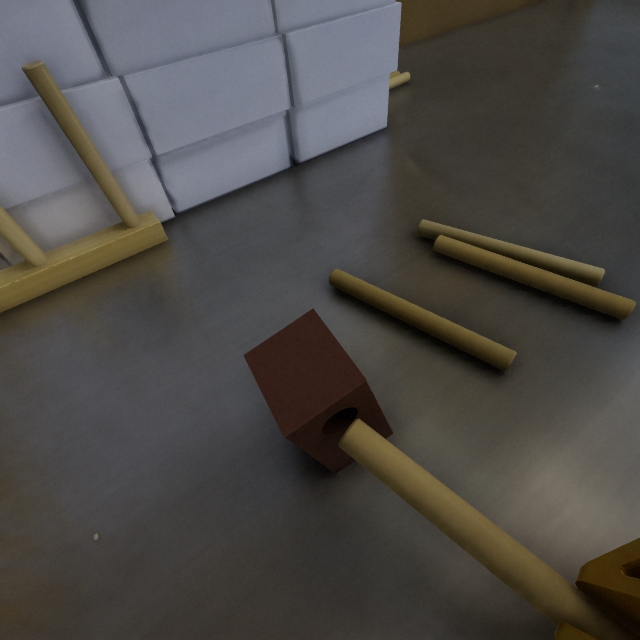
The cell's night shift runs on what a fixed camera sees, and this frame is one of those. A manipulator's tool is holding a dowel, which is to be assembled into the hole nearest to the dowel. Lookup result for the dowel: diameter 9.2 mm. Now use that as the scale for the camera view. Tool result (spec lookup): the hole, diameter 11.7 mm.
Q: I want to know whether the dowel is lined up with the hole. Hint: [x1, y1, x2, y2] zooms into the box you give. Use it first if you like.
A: [290, 380, 510, 600]
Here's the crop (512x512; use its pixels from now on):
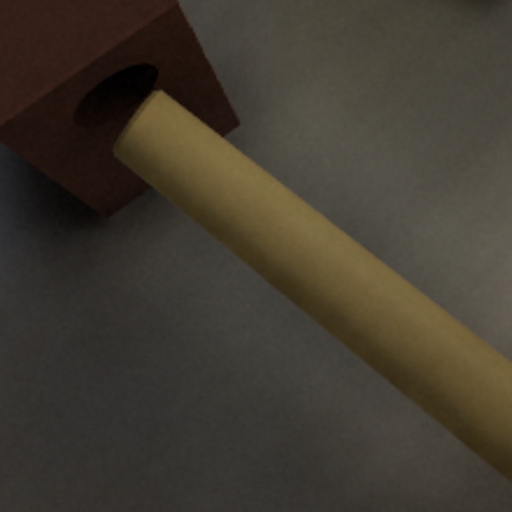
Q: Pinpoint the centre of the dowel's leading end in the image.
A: (134, 119)
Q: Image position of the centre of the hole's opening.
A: (116, 96)
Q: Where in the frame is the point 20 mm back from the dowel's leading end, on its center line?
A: (282, 238)
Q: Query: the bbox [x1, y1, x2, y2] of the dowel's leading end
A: [110, 87, 157, 152]
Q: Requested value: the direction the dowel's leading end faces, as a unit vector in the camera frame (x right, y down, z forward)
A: [-0.78, -0.54, 0.32]
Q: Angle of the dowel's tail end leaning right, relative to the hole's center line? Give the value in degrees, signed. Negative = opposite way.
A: 20
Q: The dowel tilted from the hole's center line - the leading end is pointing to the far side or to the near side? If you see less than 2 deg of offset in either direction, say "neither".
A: Near side
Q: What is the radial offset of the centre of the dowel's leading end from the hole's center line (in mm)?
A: 0.3 mm
